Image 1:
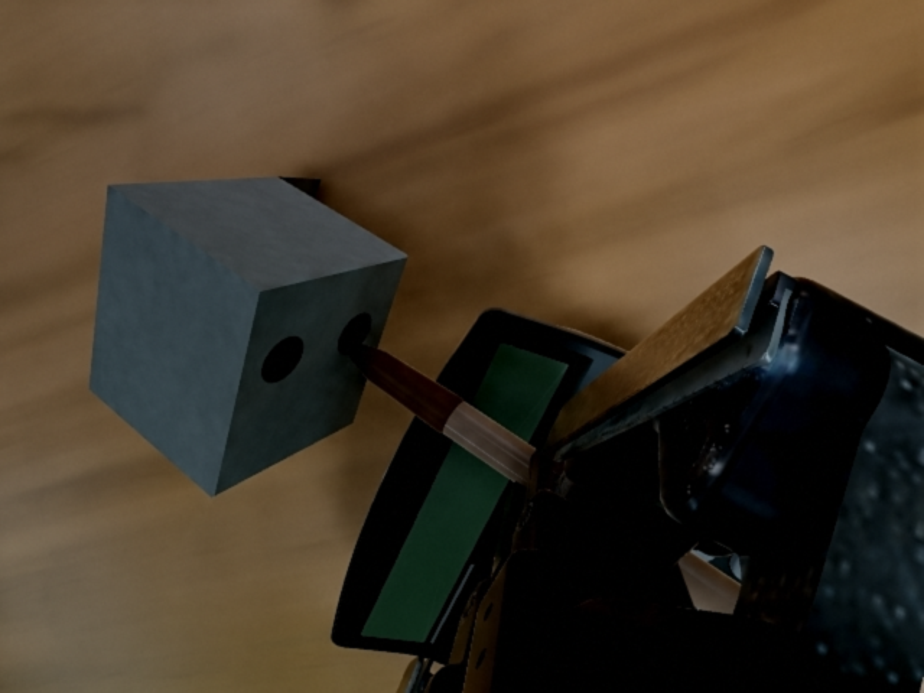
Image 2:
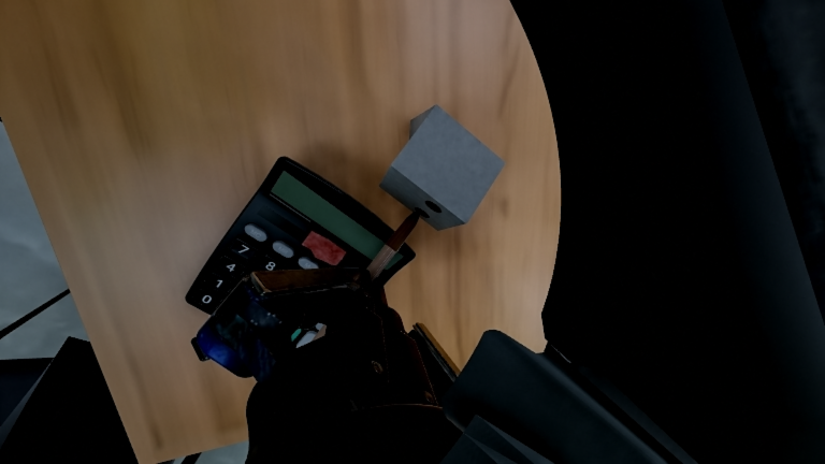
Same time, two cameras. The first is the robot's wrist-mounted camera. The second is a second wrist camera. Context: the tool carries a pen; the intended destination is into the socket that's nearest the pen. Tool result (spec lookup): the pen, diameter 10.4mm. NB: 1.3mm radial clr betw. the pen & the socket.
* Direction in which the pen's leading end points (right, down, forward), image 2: [0.60, -0.79, 0.16]
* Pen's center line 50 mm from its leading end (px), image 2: (377, 266)

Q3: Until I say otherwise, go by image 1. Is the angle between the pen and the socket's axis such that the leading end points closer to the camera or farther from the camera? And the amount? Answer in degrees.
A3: Closer, 4°

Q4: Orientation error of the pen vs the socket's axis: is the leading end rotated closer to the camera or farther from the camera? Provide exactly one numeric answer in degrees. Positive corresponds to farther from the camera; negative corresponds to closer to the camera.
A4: -4
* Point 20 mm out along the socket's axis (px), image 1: (412, 373)
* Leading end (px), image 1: (348, 346)
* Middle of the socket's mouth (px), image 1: (354, 334)
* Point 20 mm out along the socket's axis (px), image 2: (406, 234)
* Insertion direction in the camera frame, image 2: [0.55, -0.81, 0.22]

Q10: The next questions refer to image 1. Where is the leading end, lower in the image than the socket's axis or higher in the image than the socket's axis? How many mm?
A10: Lower, 3.6 mm

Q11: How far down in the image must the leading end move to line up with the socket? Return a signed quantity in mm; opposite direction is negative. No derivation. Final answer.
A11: -3.6
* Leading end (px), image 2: (419, 210)
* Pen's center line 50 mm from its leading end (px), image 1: (506, 453)

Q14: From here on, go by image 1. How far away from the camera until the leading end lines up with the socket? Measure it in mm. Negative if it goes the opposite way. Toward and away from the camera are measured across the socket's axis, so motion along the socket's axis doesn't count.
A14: 0.3

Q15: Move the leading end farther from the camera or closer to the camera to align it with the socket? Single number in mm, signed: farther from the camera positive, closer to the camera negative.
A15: 0.3
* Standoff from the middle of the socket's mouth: 0.8 mm
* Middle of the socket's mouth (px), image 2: (421, 212)
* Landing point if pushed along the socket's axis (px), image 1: (346, 345)

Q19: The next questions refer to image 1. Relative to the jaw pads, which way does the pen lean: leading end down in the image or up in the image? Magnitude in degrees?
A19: 0°
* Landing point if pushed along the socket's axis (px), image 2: (419, 209)

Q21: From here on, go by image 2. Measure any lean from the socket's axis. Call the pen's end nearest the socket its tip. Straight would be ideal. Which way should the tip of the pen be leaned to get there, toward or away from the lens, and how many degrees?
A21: Away from the lens, 4°

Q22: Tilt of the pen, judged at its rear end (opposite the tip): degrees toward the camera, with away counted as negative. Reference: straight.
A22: -4°
